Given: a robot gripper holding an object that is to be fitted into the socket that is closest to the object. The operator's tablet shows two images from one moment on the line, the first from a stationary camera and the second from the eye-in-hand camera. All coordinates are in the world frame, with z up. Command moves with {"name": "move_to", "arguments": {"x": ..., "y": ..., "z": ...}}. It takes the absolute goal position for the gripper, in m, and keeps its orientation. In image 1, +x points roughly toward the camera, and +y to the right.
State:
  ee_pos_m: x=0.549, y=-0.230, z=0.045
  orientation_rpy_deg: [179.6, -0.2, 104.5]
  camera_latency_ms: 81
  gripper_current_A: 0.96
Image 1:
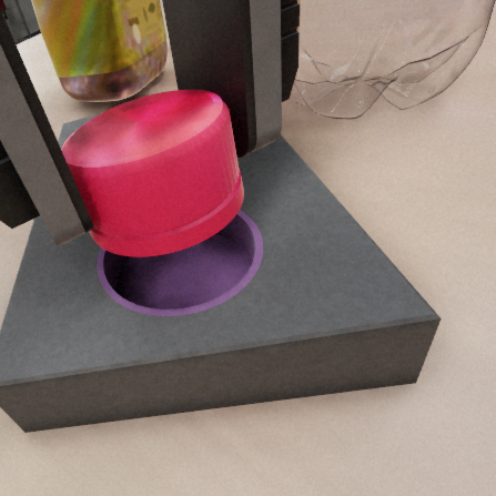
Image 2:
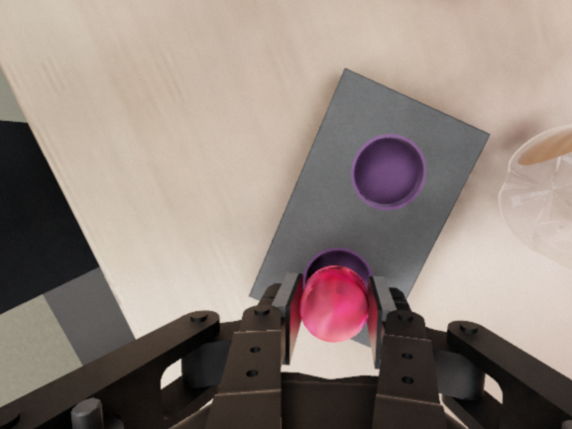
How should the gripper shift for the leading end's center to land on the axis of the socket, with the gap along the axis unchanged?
{"name": "move_to", "arguments": {"x": 0.547, "y": -0.230, "z": 0.045}}

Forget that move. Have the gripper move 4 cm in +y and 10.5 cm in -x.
{"name": "move_to", "arguments": {"x": 0.444, "y": -0.190, "z": 0.045}}

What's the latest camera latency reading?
81 ms
